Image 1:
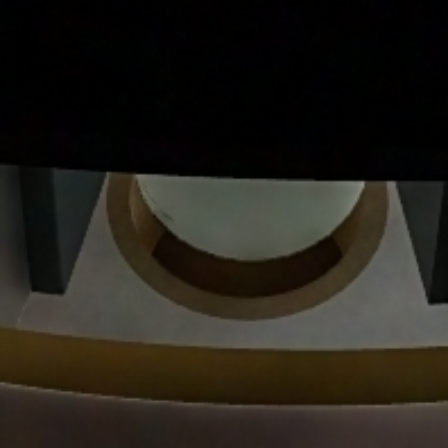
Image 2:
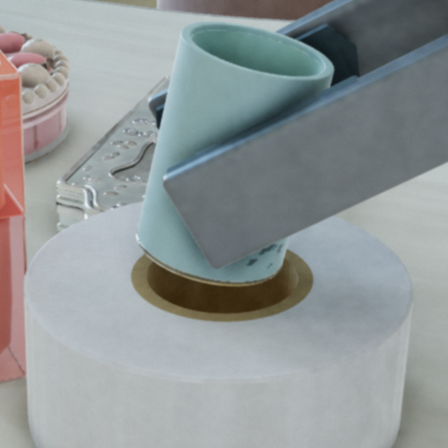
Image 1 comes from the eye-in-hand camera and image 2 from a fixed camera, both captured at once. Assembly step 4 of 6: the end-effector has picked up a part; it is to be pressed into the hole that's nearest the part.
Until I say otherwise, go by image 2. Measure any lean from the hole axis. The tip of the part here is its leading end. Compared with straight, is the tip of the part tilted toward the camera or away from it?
The tip is tilted 2° toward the camera.

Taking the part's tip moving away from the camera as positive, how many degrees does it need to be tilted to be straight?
2°

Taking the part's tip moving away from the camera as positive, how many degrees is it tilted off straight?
-2°

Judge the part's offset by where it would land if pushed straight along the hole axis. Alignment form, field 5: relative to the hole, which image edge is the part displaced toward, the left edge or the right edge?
Left edge

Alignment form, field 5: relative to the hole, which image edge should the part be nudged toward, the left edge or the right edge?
Right edge

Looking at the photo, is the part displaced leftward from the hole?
Yes

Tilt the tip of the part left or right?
Right
